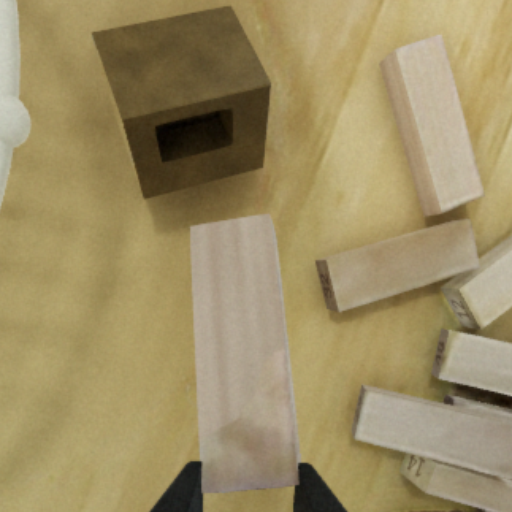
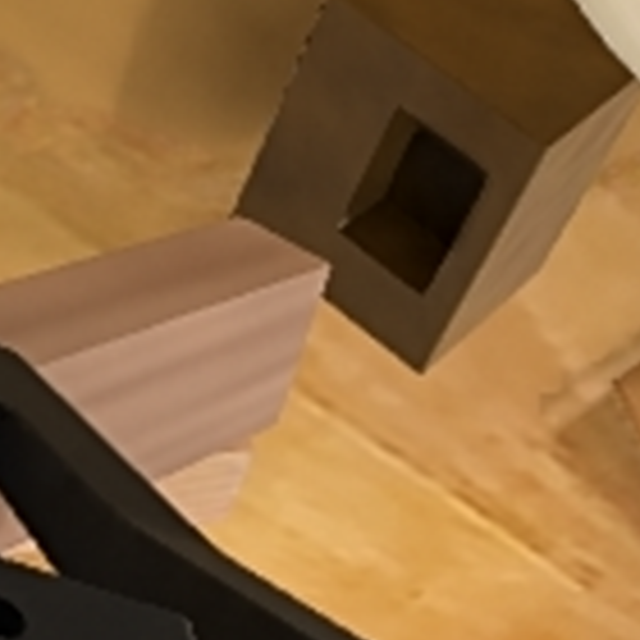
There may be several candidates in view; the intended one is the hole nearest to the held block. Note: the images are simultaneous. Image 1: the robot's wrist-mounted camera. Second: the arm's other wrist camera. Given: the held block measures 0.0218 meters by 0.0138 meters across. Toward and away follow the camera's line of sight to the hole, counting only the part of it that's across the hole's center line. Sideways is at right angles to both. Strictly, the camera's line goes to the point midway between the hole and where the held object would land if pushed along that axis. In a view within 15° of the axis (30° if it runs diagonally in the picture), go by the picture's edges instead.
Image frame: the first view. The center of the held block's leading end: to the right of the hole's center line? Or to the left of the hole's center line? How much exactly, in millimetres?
0.3 mm left
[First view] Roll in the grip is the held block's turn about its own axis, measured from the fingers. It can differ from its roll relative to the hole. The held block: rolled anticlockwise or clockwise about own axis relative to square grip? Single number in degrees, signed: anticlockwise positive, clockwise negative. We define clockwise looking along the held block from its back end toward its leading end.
11
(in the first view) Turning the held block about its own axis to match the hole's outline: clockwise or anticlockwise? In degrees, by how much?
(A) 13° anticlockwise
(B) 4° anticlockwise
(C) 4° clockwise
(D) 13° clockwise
D
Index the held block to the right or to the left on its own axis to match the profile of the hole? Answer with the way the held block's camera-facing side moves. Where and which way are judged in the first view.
right
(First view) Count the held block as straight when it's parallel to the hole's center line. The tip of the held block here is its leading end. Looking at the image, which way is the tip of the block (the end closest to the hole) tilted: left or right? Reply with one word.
right
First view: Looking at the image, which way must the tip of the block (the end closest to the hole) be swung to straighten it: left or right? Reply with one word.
left
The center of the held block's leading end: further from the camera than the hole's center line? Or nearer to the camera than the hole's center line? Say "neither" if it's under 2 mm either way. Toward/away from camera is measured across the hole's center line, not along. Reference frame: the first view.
neither
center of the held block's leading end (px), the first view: (234, 231)
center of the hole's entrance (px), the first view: (196, 136)
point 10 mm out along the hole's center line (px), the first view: (206, 161)
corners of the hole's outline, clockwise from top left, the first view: (154, 125), (232, 107), (232, 145), (161, 163)
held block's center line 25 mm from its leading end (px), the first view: (241, 317)
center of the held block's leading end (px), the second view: (258, 320)
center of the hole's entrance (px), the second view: (411, 203)
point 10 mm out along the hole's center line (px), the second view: (370, 233)
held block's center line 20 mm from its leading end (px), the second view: (163, 356)
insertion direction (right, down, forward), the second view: [0.60, -0.42, 0.68]
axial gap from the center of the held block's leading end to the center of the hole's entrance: 35.4 mm
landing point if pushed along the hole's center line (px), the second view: (414, 202)
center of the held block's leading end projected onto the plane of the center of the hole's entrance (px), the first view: (194, 135)
